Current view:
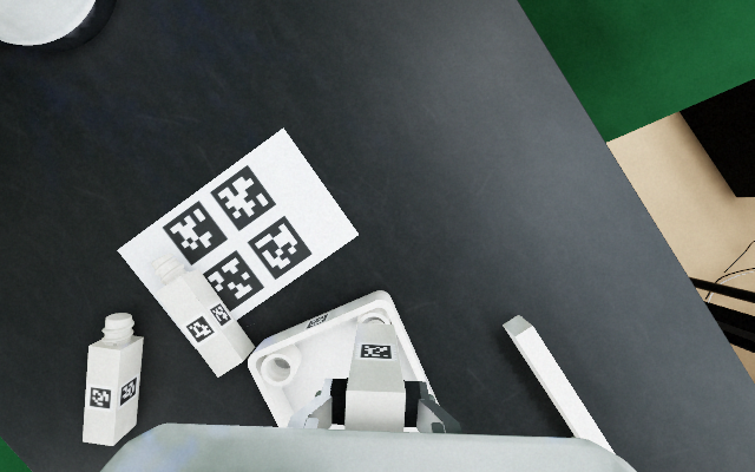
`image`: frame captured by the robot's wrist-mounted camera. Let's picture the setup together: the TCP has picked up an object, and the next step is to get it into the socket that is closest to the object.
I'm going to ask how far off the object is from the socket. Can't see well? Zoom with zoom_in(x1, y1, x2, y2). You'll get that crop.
zoom_in(310, 280, 430, 400)
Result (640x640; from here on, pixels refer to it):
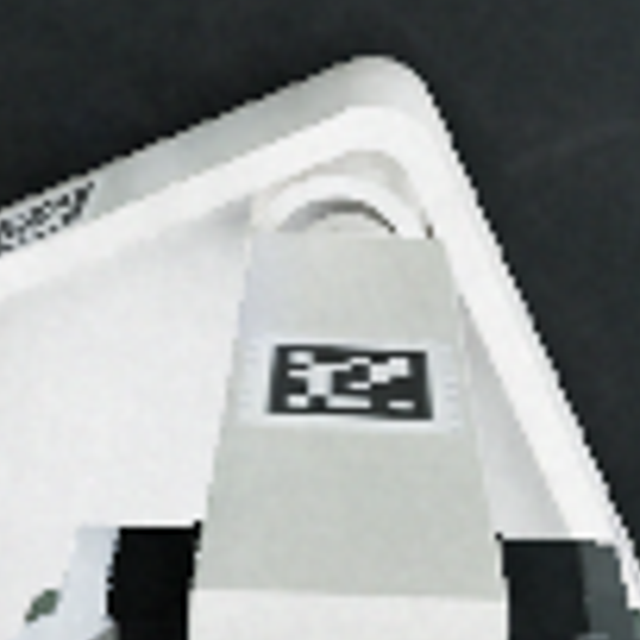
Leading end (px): [346, 269]
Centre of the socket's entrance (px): [336, 263]
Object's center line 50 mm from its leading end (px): [345, 398]
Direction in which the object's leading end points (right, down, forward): [0.00, -0.06, 1.00]
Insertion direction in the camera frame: [0.00, -0.11, 0.99]

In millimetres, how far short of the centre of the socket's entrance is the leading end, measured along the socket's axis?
Unclear at this size: about 0 to 21 mm. A closer look would settle it.
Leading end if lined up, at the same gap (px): [335, 288]
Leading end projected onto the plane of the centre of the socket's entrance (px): [346, 245]

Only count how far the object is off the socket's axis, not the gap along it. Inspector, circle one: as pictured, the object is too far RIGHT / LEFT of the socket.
Right

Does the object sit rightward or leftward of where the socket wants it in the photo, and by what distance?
Rightward, 1.8 mm

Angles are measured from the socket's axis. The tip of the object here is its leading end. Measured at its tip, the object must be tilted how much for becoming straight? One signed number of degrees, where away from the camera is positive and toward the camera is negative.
-3°

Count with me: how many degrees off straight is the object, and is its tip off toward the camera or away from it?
3 degrees, away from the camera.

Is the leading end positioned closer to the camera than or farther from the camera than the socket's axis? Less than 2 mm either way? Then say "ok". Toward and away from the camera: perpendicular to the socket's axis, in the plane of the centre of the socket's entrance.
Closer

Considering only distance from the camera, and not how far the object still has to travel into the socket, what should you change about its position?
Move it farther from the camera
